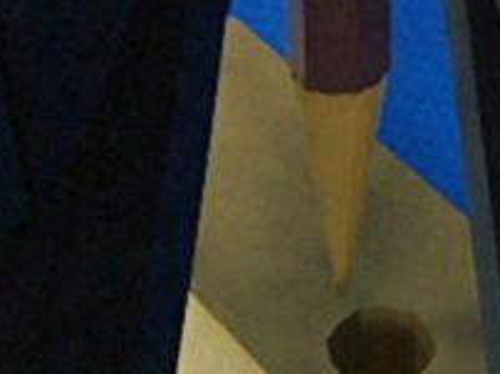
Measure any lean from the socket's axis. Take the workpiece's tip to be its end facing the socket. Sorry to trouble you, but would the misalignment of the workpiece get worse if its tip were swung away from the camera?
No

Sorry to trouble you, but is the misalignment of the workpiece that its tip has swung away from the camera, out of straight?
No

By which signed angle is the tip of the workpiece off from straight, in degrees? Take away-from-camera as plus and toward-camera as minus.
-5°

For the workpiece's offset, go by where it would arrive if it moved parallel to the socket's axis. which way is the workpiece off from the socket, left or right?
left

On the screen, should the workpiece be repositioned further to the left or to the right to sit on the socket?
It should be repositioned further to the right.

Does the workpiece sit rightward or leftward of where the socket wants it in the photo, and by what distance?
Leftward, 2.8 mm

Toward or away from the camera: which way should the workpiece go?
Toward the camera

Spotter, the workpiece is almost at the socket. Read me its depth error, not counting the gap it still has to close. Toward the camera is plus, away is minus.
-2.2 mm

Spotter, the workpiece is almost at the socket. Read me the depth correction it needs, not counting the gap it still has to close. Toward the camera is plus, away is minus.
+2.2 mm
